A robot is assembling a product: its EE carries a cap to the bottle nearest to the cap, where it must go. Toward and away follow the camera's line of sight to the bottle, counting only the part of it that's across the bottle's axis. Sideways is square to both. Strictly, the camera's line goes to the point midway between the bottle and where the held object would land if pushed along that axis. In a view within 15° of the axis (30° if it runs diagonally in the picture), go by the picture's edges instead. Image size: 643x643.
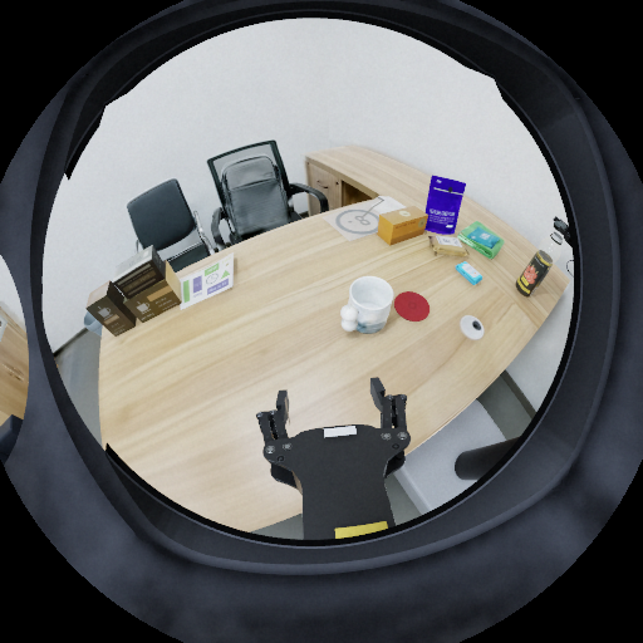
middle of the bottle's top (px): (558, 235)
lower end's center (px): (559, 228)
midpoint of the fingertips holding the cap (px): (557, 223)
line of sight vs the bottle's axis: 73°
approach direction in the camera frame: [0.05, 0.56, 0.82]
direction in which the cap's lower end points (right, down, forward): [0.36, 0.58, 0.73]
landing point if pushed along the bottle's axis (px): (556, 233)
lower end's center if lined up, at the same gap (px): (561, 230)

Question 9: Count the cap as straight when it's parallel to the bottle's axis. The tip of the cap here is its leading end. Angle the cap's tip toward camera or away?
toward
